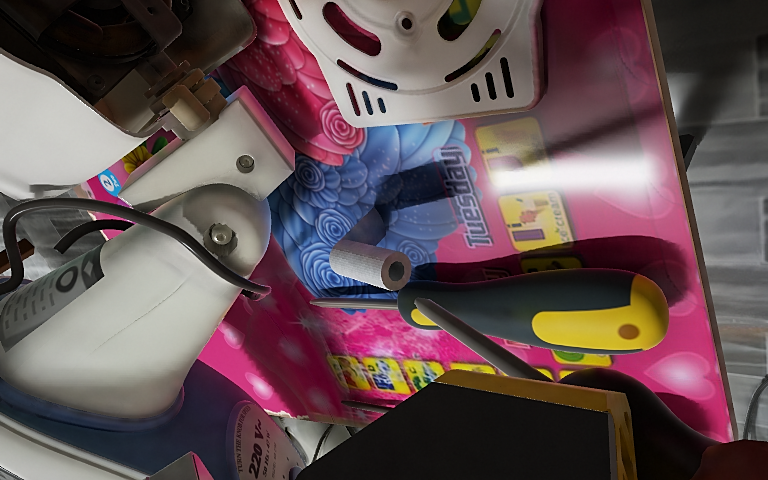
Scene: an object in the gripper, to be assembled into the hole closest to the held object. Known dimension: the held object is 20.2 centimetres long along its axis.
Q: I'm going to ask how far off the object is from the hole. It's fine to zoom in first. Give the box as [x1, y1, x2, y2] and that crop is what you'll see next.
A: [360, 230, 500, 370]
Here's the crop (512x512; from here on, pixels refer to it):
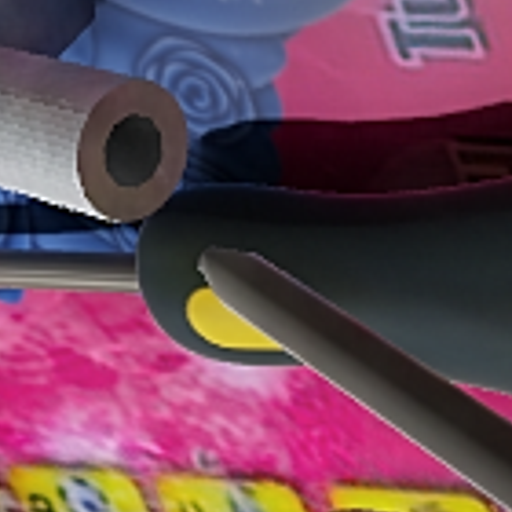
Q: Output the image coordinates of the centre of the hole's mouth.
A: (133,151)
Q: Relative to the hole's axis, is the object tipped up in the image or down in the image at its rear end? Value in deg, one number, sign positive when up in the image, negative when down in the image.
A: -9
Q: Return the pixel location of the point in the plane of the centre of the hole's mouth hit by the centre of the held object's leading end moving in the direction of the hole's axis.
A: (104,226)
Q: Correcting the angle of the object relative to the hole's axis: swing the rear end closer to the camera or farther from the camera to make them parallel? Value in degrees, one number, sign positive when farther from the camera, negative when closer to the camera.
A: +10
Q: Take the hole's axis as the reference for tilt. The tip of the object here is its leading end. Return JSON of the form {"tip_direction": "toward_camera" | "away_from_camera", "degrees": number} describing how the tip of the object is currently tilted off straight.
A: {"tip_direction": "away_from_camera", "degrees": 10}
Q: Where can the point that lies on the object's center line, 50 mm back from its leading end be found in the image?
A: (486,449)
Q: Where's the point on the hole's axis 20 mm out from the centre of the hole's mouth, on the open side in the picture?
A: (250,182)
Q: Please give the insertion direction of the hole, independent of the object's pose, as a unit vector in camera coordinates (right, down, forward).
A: [-0.61, -0.13, 0.78]
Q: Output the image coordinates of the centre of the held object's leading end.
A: (211,260)
